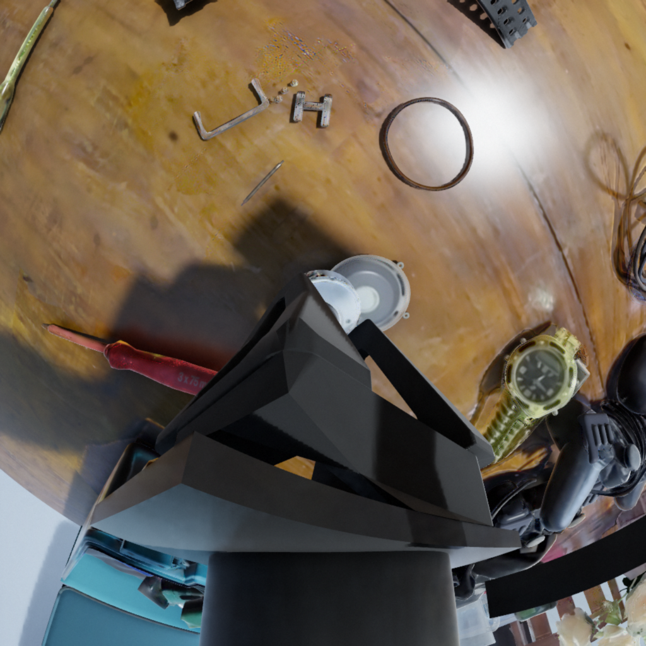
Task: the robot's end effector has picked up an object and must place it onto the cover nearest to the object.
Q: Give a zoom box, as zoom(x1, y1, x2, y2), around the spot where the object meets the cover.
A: zoom(130, 70, 470, 410)
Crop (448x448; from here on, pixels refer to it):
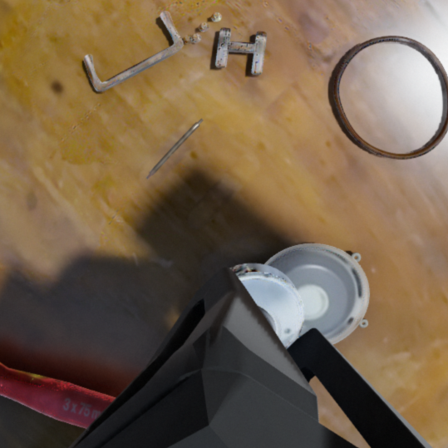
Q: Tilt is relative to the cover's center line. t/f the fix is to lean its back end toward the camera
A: true
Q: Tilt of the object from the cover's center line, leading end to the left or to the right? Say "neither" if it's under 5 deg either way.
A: Left
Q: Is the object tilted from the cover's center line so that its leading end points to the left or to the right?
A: Left
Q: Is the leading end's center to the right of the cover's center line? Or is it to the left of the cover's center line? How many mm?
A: 20.5 mm left
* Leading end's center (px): (249, 311)
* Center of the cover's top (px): (308, 304)
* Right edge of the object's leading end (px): (299, 299)
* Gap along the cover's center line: 3.9 mm
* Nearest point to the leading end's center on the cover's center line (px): (310, 309)
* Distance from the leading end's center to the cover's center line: 20.8 mm
